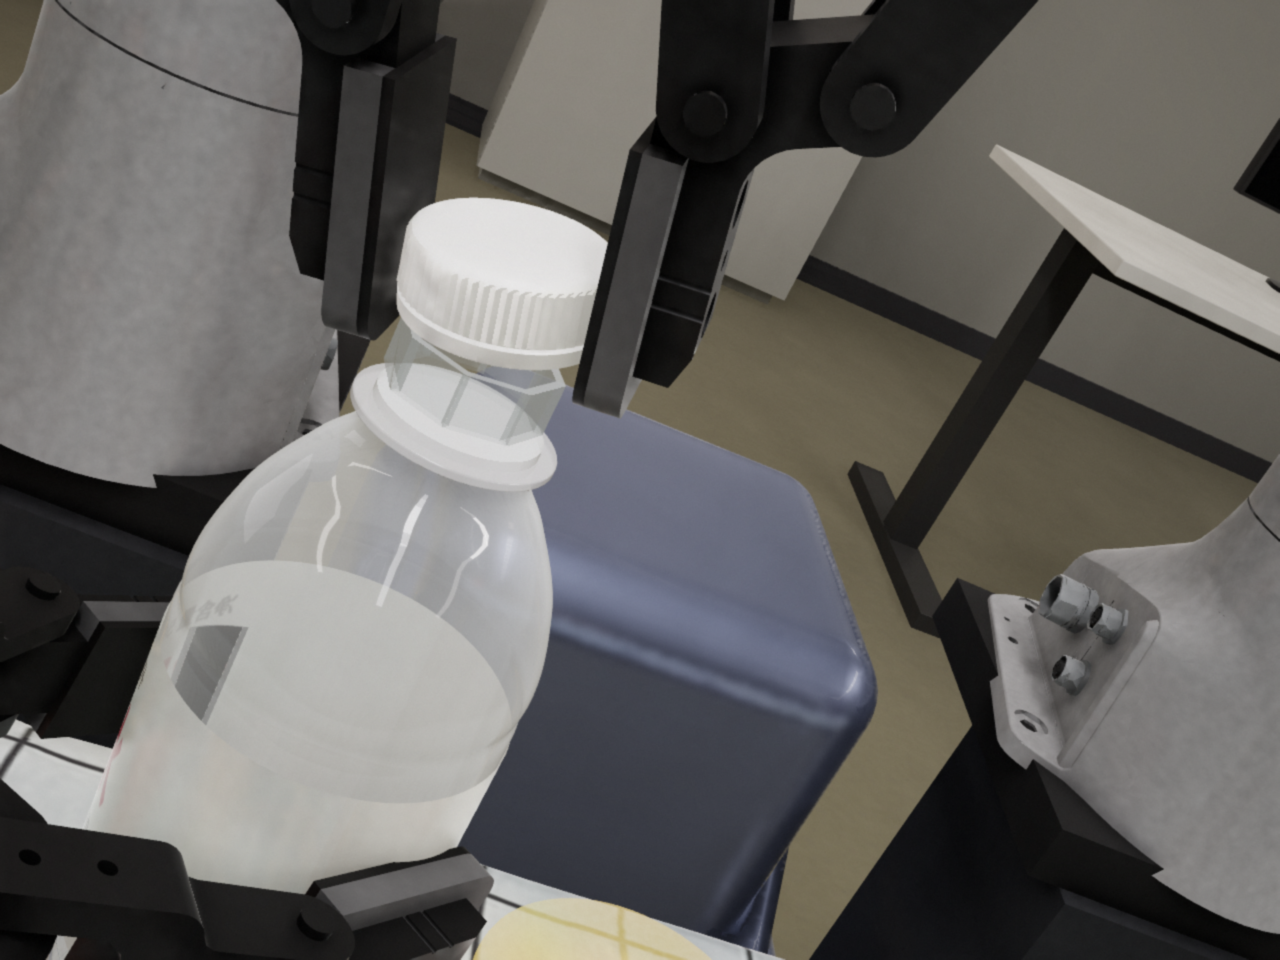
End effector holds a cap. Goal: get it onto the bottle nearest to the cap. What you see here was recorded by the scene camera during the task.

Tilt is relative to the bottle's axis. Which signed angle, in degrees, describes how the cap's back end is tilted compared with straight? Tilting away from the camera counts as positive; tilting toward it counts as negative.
-6°
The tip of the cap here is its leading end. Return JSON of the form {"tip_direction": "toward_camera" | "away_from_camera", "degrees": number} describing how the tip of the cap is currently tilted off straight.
{"tip_direction": "away_from_camera", "degrees": 6}
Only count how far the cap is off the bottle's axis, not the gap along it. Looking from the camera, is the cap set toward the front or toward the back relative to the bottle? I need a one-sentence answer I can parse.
It is set toward the back.
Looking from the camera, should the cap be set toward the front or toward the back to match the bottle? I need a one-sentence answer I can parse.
It should be set toward the front.
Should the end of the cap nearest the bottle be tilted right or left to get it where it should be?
left
